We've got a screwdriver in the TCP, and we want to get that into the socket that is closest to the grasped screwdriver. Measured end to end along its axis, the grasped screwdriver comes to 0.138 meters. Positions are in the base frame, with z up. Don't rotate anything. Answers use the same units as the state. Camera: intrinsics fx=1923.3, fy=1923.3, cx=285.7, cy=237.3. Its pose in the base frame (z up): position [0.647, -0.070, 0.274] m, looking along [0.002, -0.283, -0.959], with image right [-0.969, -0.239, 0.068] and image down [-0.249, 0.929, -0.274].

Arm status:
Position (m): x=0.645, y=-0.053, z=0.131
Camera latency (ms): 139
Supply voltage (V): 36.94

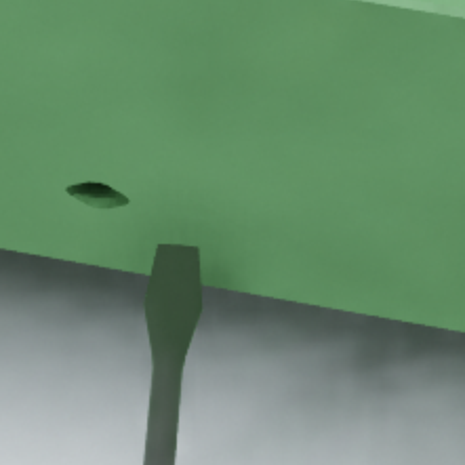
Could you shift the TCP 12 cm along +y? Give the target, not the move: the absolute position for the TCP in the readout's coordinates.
x=0.645, y=0.067, z=0.131

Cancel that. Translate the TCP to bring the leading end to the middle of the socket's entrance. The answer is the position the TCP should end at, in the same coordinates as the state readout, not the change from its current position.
x=0.655, y=-0.058, z=0.124
